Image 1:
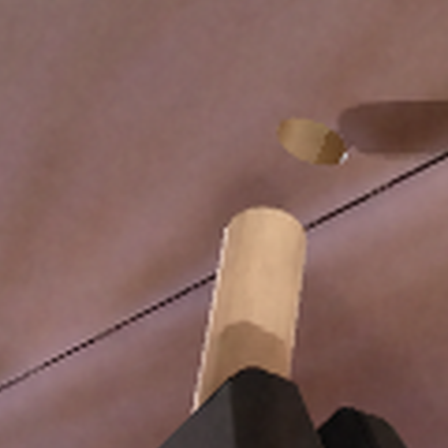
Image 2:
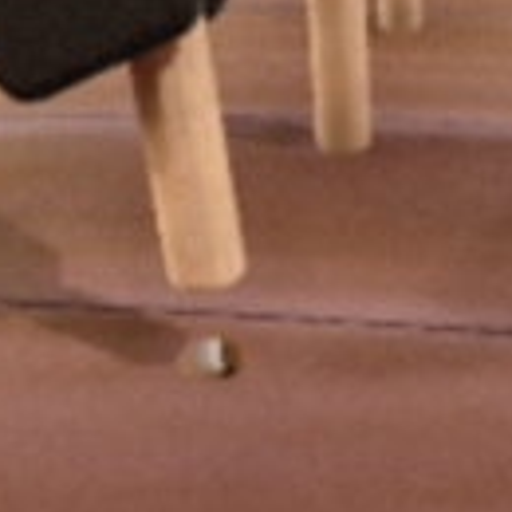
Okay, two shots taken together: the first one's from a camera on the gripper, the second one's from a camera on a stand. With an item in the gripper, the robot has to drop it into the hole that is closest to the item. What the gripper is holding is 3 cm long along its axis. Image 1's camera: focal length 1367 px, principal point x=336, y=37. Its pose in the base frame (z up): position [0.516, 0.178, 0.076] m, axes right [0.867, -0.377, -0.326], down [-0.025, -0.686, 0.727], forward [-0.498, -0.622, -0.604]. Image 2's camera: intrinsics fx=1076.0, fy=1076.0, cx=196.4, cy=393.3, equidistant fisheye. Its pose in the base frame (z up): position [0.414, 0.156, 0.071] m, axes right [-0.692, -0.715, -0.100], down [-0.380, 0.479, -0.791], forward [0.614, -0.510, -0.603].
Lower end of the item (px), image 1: x=268, y=225
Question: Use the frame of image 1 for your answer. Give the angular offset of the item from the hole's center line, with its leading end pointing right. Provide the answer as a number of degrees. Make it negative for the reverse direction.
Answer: -12.7
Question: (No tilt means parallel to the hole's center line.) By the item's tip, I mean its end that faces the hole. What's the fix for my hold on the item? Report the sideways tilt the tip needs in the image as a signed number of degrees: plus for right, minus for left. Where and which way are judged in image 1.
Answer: 12.7°
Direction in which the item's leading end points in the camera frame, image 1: [0.10, -0.77, 0.63]
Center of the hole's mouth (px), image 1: x=311, y=142
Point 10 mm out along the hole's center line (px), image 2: x=198, y=246
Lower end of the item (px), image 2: x=209, y=279
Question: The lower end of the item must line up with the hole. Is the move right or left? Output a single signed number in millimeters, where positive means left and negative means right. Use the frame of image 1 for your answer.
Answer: 0
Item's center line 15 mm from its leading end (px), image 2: x=172, y=77
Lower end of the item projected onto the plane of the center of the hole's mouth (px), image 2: x=218, y=362
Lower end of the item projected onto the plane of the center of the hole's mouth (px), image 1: x=304, y=142
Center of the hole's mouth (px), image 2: x=211, y=359
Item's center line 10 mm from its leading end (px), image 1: x=247, y=357
